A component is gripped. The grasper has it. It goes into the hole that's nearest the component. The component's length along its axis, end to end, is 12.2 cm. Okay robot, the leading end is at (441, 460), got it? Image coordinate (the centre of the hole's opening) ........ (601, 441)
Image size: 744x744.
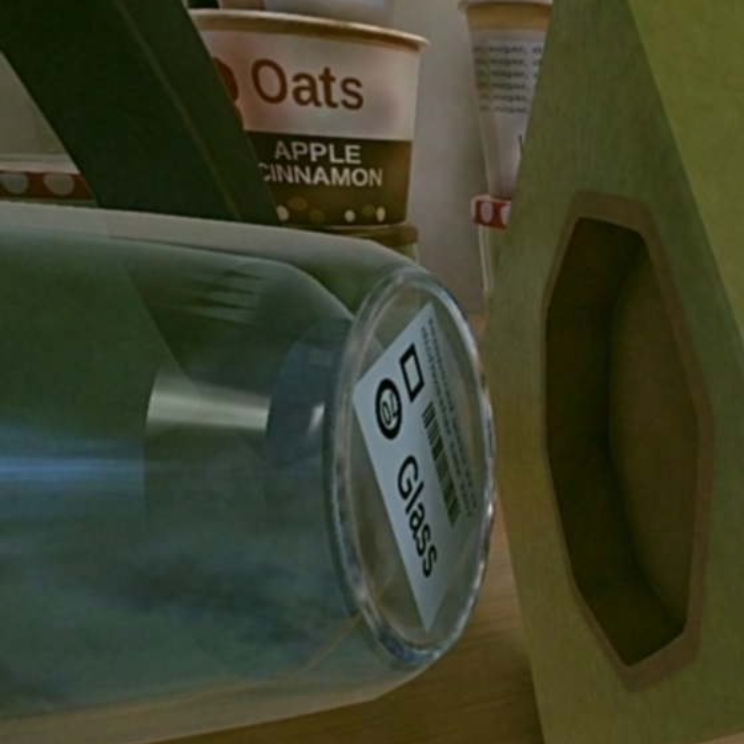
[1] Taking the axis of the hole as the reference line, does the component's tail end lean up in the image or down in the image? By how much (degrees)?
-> up, 3.4°
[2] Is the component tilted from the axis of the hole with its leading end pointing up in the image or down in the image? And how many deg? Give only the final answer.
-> down, 3.4°
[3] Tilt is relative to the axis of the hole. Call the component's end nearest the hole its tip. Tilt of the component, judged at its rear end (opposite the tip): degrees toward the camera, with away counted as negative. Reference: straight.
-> -27.0°
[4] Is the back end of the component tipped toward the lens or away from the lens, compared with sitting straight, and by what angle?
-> Away from the lens, 27.0°
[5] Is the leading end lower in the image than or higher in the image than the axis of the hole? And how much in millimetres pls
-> lower, 0.4 mm
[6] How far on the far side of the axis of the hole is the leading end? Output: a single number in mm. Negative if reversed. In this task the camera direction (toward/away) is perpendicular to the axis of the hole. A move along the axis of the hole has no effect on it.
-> 0.6
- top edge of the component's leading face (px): (432, 265)
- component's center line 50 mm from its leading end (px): (50, 477)
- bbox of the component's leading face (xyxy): [344, 262, 498, 662]
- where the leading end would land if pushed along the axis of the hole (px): (600, 444)
